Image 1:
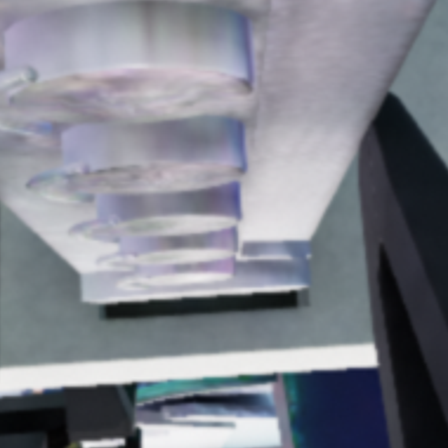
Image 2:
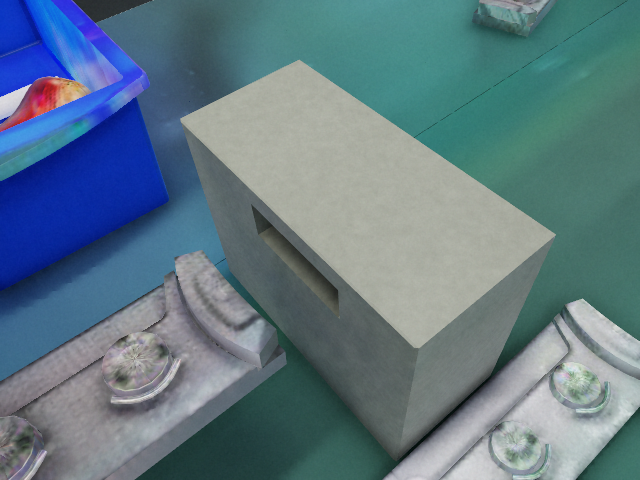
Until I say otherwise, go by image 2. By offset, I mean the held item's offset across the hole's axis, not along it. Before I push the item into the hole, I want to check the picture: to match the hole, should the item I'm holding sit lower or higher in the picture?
higher
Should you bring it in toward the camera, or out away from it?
Out away from it
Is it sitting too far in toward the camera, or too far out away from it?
Too far in toward the camera
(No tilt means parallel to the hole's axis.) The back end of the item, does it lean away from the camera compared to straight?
No
